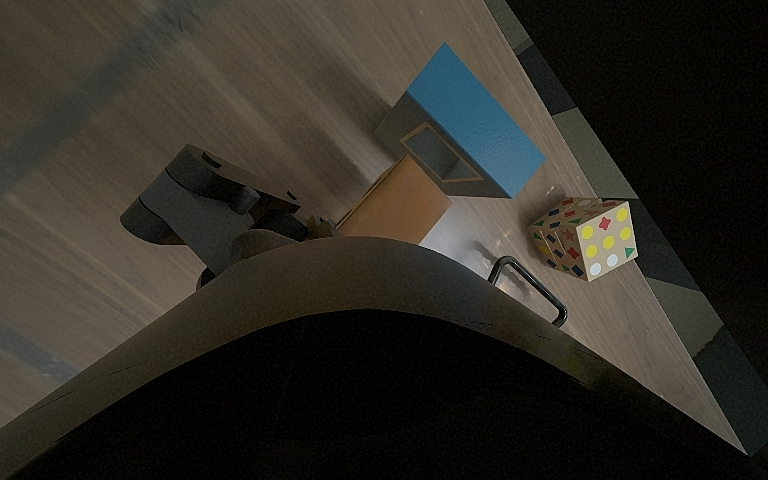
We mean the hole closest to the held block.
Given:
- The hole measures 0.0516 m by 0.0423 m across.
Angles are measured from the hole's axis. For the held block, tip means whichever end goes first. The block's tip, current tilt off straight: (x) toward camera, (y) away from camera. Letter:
y
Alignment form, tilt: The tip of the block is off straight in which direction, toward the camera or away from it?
The tip is off straight by 13° away from the camera.
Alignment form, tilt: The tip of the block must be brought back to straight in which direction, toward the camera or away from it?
The tip must be brought back 13° toward the camera.
